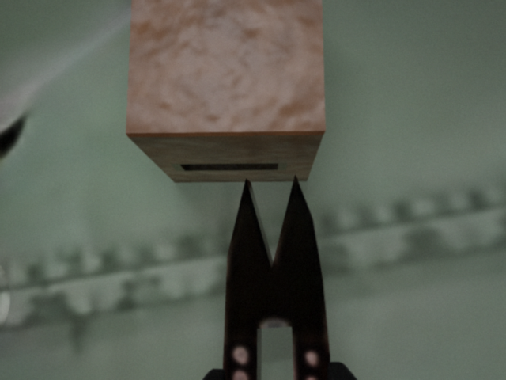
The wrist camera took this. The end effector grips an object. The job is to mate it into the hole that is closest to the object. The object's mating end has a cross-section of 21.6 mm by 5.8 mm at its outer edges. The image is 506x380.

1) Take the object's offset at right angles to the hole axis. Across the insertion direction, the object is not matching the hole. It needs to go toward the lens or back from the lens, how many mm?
Back from the lens, 3.0 mm.
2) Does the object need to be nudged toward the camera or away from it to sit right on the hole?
Away from it
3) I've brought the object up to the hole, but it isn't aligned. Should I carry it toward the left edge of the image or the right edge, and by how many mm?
The left edge, 9.9 mm
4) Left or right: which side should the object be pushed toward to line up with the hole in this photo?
left
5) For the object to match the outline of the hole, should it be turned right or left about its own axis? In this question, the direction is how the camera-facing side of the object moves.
right
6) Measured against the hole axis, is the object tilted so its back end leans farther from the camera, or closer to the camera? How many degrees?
farther, 1 deg
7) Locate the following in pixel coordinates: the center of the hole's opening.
[230, 167]
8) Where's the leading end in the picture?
[272, 177]
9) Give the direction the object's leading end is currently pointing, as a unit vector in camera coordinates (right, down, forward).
[-0.01, -0.99, 0.15]
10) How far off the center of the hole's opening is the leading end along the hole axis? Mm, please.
3.1 mm
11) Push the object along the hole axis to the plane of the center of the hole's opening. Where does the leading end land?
[272, 164]
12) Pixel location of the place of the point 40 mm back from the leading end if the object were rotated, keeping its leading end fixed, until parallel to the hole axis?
[274, 360]
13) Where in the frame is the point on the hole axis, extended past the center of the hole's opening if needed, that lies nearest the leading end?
[229, 180]
